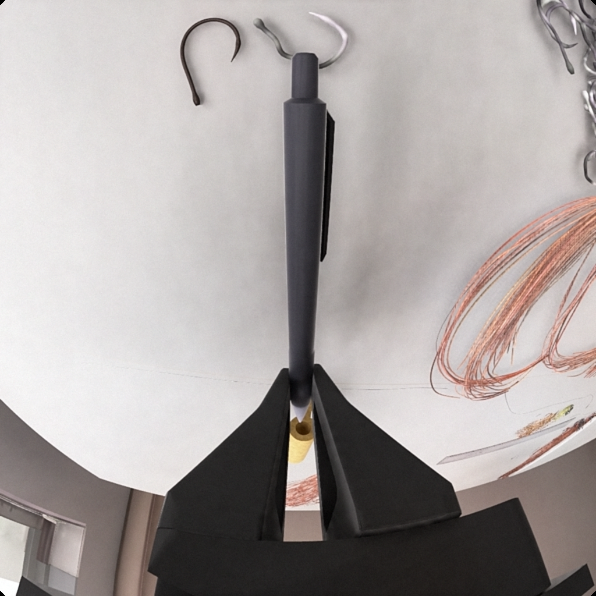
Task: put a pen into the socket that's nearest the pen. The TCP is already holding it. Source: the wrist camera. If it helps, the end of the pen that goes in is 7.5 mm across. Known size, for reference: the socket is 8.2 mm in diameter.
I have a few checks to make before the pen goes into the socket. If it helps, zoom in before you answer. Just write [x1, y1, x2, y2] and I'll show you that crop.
[230, 380, 330, 480]
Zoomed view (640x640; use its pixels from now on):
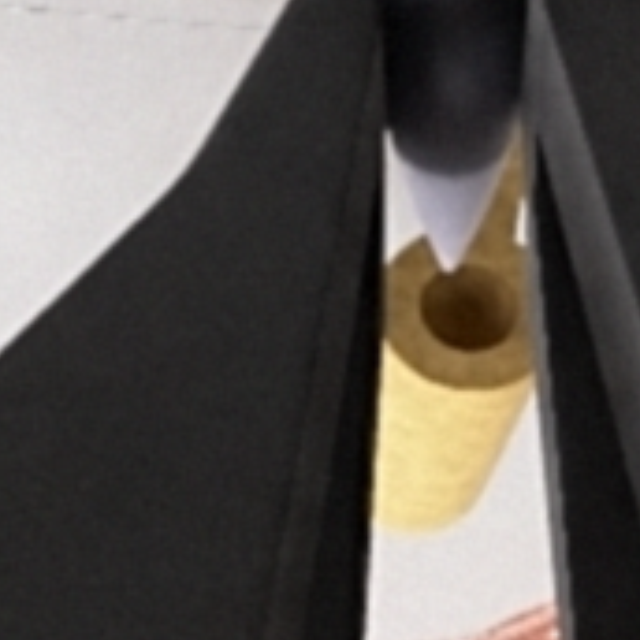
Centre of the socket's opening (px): (469, 307)
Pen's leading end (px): (449, 267)
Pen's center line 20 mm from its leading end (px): (453, 153)
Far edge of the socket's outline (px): (483, 265)
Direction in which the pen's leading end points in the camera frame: [-0.01, 0.75, 0.67]
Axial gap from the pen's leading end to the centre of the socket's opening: 8.9 mm
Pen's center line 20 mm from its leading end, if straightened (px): (488, 149)
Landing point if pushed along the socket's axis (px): (434, 311)

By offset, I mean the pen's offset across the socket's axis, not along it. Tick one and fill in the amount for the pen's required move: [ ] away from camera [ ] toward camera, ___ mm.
Away from camera, 1.3 mm

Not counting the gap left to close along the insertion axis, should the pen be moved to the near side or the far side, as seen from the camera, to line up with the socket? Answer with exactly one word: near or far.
far

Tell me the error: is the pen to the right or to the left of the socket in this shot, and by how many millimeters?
To the left, 2.6 millimeters

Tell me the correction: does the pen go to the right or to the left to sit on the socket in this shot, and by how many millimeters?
To the right, 2.6 millimeters

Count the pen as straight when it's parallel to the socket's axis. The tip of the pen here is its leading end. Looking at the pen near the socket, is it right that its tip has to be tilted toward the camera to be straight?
Yes

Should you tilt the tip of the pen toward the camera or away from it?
toward

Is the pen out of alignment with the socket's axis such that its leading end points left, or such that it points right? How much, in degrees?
Right, 6 degrees
